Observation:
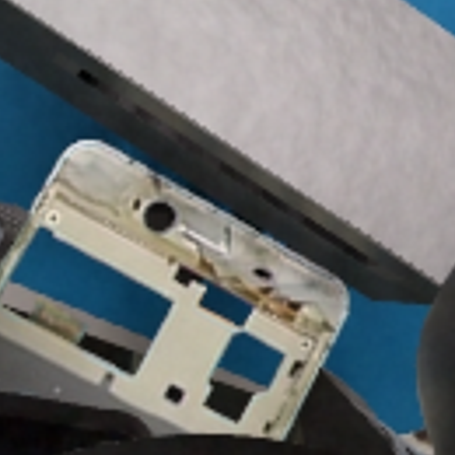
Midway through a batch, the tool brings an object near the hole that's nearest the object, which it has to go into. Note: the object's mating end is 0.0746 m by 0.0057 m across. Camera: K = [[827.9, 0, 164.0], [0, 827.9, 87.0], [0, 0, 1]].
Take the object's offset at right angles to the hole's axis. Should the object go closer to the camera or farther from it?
Closer
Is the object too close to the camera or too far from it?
Too far
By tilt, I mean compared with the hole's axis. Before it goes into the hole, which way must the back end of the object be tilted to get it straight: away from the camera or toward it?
The back end must be tilted 9° toward the camera.
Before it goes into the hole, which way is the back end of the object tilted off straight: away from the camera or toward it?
The back end is tilted 9° away from the camera.
